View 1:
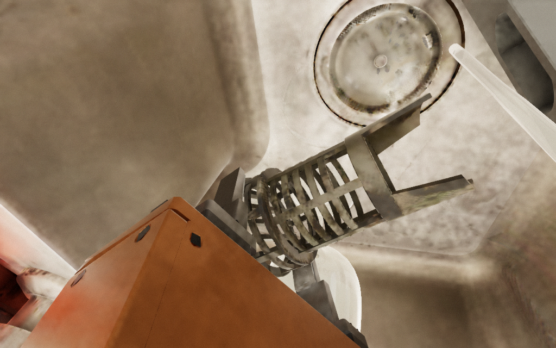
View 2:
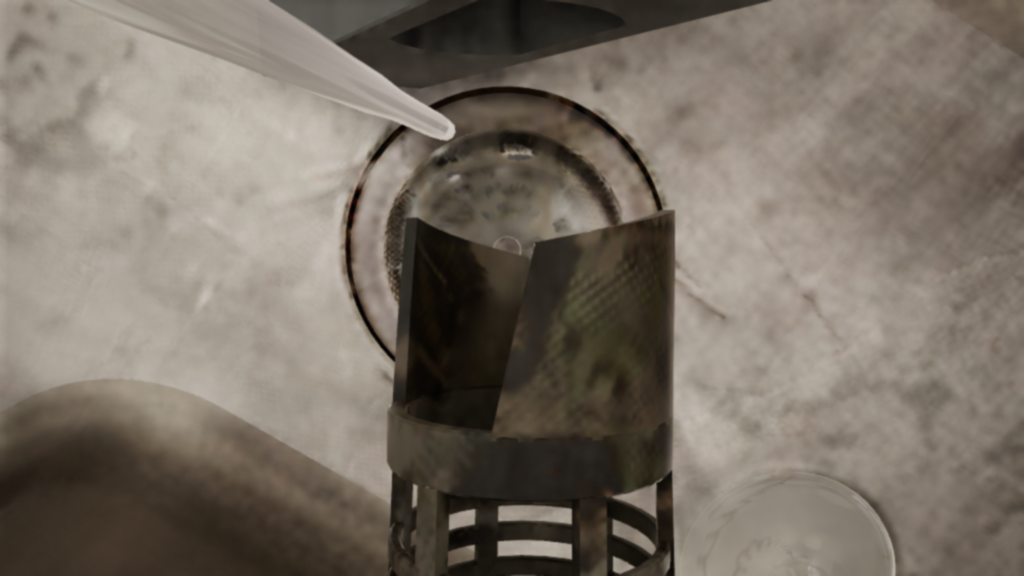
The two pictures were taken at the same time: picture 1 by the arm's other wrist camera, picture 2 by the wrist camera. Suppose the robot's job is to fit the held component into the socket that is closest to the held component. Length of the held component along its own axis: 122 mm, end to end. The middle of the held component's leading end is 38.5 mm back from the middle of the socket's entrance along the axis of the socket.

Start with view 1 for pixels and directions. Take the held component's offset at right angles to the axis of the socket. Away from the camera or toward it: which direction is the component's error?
Toward the camera.
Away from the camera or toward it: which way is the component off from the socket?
toward
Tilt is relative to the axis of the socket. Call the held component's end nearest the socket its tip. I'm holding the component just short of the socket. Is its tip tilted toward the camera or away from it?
Away from the camera.
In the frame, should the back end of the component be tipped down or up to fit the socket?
up
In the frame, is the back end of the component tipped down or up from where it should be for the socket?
down
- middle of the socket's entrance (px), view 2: [503, 32]
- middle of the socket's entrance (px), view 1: [521, 64]
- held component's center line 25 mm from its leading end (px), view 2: [530, 347]
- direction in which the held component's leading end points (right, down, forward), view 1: [0.81, -0.44, -0.40]
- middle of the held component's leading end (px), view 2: [531, 213]
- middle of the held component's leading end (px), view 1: [452, 139]
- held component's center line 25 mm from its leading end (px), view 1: [402, 162]
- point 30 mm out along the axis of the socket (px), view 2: [505, 170]
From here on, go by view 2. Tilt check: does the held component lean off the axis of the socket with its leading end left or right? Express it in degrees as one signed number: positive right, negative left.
+1.3
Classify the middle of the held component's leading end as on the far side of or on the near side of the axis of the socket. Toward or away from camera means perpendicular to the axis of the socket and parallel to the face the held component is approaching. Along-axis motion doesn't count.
near side
